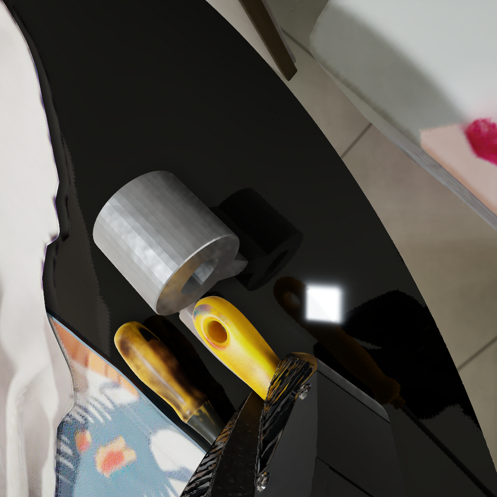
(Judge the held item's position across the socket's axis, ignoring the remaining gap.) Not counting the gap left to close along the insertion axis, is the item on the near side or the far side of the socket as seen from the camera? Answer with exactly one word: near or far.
far

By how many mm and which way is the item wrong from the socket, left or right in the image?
7.3 mm left

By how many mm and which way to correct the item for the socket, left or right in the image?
7.3 mm right

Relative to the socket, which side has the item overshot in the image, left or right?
Left
